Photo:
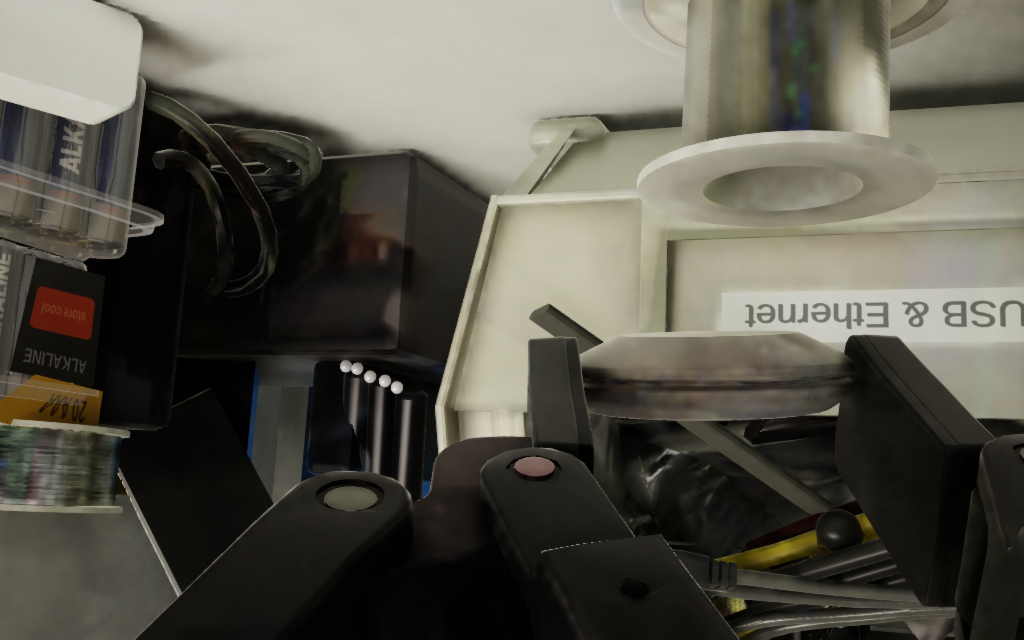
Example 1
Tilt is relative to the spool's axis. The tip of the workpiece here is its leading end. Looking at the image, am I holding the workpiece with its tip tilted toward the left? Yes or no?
Yes
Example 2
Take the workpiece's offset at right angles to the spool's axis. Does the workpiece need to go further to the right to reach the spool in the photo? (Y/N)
Y
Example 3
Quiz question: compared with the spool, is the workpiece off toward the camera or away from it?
Away from it
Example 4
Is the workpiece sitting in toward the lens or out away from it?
out
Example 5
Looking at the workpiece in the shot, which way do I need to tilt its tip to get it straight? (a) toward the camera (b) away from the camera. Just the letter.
b
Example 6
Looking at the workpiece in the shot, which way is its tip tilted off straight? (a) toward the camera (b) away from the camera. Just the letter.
a
